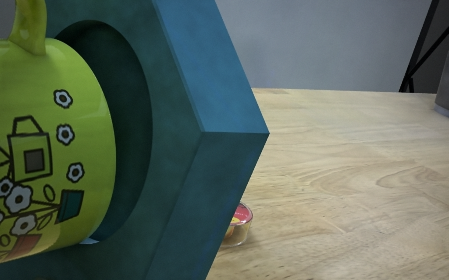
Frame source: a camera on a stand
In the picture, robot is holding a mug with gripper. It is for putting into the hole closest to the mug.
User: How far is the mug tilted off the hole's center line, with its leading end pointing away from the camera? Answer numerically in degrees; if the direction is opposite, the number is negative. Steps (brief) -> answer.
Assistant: Leading end at (53, 142)
10 mm back along its center line: (31, 145)
If it were straight, that would be at (31, 142)
The difference has a component of 0.2 px closer to the camera
At about 1.34 px/mm, that's 0.2 / 1.34 = 0.1 mm
Its rear end leans asin(0.1 / 10) = 1° that way, so its leading end points farther from the camera
So: 1

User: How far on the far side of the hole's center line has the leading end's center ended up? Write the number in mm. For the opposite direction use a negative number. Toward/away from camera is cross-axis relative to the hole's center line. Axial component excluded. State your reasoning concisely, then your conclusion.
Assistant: Leading end at (53, 142), hole at (81, 131)
Gap along the axis ≈ 5.5 mm
Pushed straight in, it lands at (64, 142)
Its miss has a component of 16.5 px farther from the camera
Scale that way ≈ 1.4 px/mm
Offset = 16.5 / 1.4 = 11.8 mm
So: 11.8

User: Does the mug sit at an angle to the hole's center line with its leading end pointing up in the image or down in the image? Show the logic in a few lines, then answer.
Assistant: Leading end at (53, 142)
10 mm back along its center line: (31, 145)
If it were straight, that would be at (31, 142)
The difference has a component of 3.3 px down in the image
At about 2.52 px/mm, that's 3.3 / 2.52 = 1.3 mm
Its rear end leans asin(1.3 / 10) = 7° that way, so its leading end points up in the image
So: Up
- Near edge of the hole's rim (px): (152, 132)
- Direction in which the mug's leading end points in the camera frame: [0.70, -0.12, 0.70]
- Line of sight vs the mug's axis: 57 degrees
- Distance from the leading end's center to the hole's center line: 12.6 mm
